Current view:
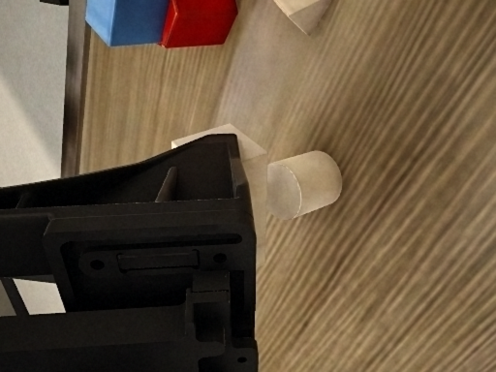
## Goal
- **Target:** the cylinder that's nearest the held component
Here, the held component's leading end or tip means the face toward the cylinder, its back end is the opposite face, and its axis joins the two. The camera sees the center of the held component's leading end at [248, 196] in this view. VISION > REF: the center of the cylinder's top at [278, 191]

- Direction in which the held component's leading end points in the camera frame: [0.84, -0.32, 0.44]
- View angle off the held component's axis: 64°
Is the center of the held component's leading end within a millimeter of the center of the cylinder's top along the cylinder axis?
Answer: No
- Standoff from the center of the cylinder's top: 20 mm
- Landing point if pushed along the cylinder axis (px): [279, 185]
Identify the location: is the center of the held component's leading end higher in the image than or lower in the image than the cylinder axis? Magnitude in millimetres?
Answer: Higher, 3 mm
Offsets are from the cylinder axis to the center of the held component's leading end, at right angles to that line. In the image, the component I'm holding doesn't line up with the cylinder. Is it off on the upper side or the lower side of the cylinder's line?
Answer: upper
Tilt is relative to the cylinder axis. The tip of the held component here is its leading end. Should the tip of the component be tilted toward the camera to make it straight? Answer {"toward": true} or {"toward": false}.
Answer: {"toward": false}
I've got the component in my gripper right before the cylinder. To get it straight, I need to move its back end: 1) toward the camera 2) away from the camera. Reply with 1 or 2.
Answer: 1
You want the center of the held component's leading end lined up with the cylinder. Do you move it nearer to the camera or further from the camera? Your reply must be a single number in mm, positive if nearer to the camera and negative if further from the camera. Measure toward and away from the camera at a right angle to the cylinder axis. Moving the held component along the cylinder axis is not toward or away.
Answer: -2
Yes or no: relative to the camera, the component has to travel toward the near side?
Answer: No
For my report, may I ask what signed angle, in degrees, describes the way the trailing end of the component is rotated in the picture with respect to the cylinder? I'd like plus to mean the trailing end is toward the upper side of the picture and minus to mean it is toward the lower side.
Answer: -3°
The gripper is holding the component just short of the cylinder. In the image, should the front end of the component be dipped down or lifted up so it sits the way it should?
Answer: down
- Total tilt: 12°
